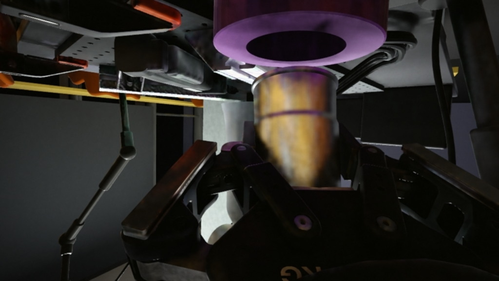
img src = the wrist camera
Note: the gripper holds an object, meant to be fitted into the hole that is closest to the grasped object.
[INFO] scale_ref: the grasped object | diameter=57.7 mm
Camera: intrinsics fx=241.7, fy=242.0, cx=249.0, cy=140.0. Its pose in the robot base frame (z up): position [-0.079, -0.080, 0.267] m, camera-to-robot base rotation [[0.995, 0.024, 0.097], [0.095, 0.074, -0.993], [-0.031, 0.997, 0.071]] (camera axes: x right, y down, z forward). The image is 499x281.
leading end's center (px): [293, 87]
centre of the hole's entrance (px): [294, 49]
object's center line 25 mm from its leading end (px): [294, 122]
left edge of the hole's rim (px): [246, 50]
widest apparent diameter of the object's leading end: 87 px
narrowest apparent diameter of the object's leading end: 37 px
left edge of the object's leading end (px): [251, 89]
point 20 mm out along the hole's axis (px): [292, 82]
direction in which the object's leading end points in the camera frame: [0.02, -0.98, 0.22]
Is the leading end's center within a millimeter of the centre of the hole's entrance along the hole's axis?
no
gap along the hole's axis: 20.3 mm
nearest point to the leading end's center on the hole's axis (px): [292, 83]
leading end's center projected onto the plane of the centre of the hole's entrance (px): [294, 57]
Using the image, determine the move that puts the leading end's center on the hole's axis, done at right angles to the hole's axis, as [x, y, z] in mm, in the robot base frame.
[-5.2, 17.3, 0.0]
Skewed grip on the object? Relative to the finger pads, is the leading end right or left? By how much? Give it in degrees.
0°
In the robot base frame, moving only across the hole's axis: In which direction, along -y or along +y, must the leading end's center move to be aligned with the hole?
+y
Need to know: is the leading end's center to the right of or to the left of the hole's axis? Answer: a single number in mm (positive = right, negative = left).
0.5
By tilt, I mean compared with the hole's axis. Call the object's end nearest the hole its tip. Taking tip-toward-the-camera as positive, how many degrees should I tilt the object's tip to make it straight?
16 degrees
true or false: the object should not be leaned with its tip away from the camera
true
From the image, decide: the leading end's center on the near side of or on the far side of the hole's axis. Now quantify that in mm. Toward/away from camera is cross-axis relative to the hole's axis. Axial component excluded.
far side, 18.1 mm
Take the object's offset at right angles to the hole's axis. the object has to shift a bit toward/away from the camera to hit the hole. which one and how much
toward, 18.1 mm
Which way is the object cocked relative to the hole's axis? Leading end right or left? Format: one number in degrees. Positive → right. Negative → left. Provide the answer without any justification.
-3
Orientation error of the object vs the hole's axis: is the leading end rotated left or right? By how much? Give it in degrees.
left, 3°
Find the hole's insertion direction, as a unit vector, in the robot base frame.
[0.00, 0.00, -1.00]
